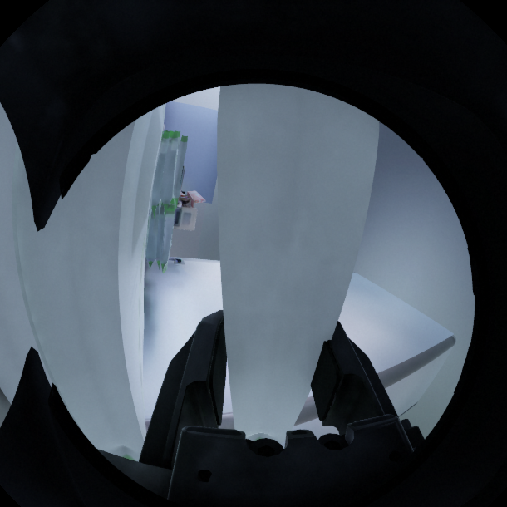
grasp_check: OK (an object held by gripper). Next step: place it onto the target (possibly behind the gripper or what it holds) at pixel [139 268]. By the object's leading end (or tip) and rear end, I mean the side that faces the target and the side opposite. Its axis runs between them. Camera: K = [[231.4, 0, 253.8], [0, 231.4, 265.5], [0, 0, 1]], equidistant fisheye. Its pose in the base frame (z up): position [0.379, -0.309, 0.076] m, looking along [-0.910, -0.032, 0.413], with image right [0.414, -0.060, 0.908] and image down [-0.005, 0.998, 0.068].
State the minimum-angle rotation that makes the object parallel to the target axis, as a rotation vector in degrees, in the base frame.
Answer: [-2, -24, 0]

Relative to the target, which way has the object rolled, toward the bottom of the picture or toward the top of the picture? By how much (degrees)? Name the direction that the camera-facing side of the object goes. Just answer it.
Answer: 9 degrees down

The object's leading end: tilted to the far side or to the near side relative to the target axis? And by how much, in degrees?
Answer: 24 degrees to the far side

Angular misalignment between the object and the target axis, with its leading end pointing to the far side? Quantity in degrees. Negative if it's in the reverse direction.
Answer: +24

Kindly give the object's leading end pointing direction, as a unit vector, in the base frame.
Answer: [-0.40, 0.03, -0.92]

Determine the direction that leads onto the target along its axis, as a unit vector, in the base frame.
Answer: [0.00, 0.00, -1.00]

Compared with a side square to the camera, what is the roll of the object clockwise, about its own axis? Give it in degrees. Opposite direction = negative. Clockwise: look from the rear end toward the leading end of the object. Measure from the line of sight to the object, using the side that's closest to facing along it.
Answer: -33

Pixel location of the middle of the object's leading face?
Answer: x=237, y=274

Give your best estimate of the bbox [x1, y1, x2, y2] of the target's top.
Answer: [144, 25, 169, 459]

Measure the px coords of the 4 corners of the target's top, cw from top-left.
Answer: x=169, y=25, x=165, y=123, x=150, y=459, x=144, y=326

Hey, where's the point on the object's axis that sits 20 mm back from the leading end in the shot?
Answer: x=271, y=275

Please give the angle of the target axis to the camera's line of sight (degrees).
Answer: 86

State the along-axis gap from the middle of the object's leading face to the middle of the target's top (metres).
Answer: 0.0561

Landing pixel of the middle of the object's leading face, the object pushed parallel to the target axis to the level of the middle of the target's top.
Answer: x=138, y=267

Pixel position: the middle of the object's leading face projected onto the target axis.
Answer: x=233, y=274

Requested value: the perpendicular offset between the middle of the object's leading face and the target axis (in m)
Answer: 0.0072
